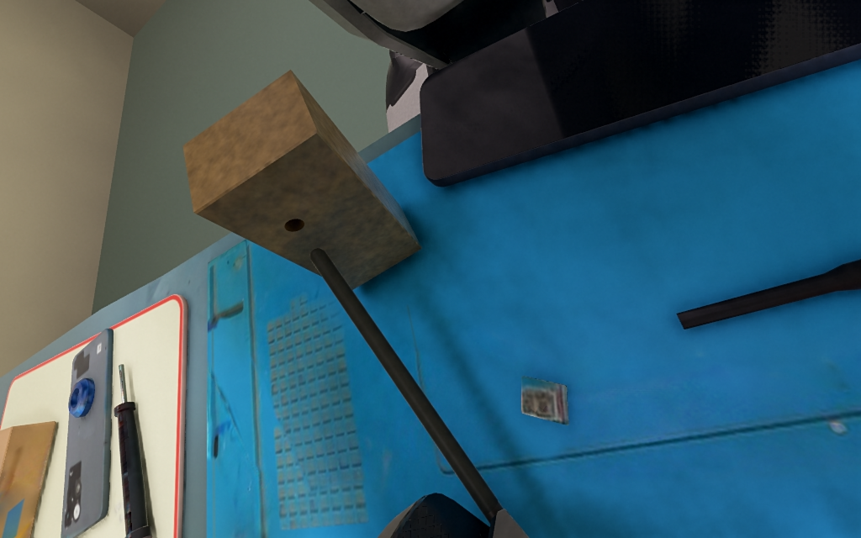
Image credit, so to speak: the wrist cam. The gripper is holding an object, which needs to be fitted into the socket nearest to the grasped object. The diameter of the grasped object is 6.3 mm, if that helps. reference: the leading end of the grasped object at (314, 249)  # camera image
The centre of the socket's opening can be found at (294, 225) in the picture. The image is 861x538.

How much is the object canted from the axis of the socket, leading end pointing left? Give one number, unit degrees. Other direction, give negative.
13.7
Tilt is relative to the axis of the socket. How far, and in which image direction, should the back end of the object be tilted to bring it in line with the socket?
13.7° to the left
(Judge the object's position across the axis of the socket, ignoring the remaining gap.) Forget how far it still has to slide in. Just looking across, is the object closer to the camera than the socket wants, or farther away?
farther away
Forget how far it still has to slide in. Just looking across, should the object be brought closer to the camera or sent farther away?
closer
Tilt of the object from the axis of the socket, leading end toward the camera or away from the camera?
Toward
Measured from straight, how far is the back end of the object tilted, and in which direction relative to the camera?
8.7°, away from the camera
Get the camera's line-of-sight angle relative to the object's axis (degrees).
64.4°
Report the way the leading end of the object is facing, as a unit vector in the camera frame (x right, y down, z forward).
[-0.60, -0.78, 0.21]
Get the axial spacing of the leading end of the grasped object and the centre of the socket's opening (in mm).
8.7 mm
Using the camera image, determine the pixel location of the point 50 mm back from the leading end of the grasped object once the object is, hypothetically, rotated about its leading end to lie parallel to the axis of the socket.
(355, 370)
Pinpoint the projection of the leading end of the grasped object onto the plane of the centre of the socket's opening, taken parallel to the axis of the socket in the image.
(308, 232)
